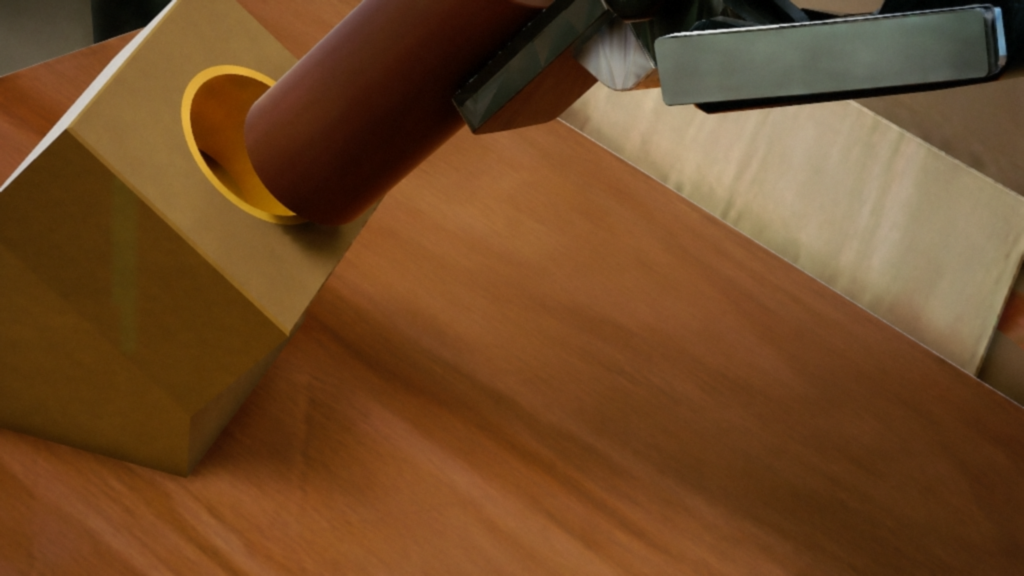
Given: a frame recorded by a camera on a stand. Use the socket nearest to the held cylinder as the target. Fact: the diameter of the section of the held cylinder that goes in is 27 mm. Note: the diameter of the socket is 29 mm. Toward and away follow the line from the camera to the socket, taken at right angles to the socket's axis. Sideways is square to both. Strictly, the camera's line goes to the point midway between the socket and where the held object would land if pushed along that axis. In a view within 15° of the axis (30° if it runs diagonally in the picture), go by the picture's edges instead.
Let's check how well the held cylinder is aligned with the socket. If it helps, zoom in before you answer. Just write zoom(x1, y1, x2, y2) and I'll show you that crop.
zoom(140, 0, 570, 430)
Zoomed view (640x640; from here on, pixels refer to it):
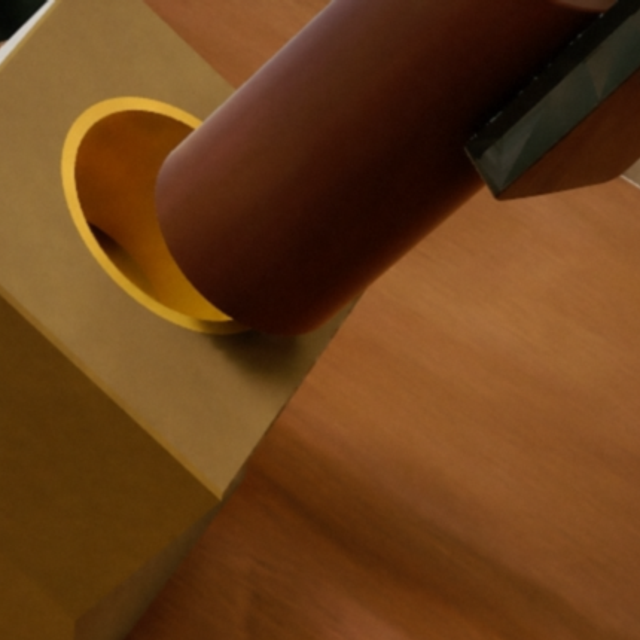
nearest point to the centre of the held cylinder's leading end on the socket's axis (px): (209, 185)
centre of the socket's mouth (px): (177, 214)
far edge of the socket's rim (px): (236, 163)
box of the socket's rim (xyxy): [74, 110, 277, 320]
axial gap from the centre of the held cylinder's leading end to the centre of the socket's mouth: 7 mm
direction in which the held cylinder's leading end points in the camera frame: [-0.61, 0.48, 0.64]
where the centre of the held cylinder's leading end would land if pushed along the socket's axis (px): (217, 265)
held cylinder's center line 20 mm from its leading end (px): (348, 148)
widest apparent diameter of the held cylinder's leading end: 231 px
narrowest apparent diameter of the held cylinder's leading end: 150 px

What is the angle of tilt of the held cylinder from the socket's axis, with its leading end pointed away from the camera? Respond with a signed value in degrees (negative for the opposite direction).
1
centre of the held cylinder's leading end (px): (250, 236)
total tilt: 1°
